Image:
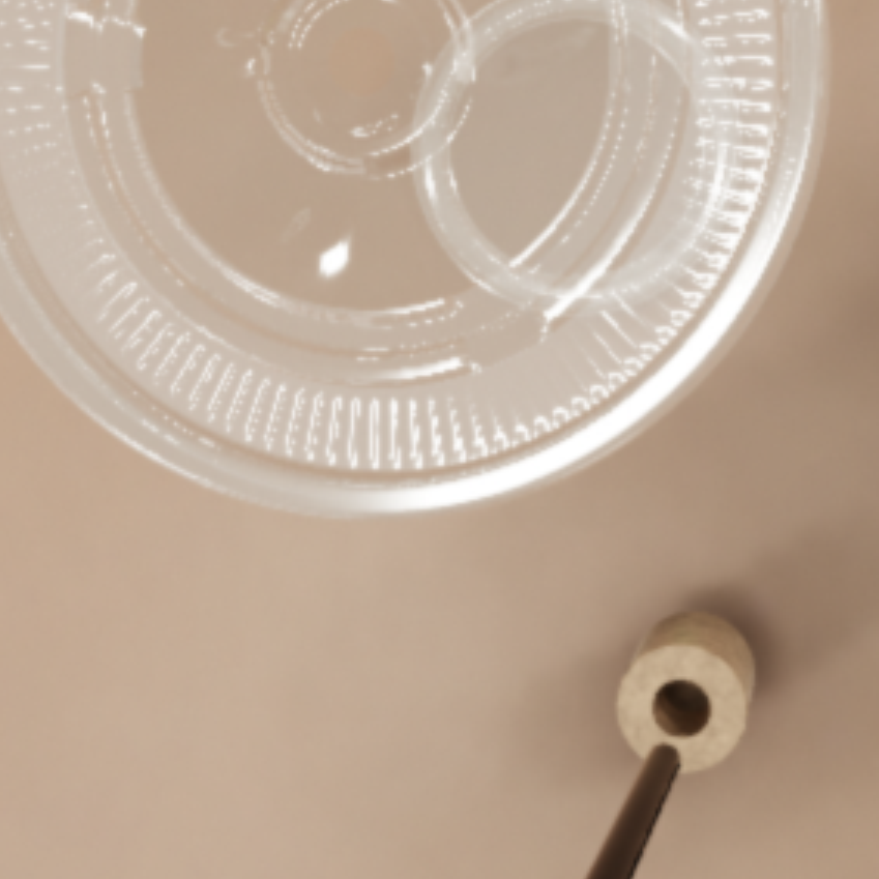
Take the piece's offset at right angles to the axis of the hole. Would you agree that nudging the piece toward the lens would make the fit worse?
No

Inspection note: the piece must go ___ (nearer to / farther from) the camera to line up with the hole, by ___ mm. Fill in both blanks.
Nearer to, 1.7 mm

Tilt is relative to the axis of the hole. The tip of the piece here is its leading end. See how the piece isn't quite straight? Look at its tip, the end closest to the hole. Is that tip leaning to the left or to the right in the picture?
Right

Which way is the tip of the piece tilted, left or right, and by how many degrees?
Right, 2 degrees

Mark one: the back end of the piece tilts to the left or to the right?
left
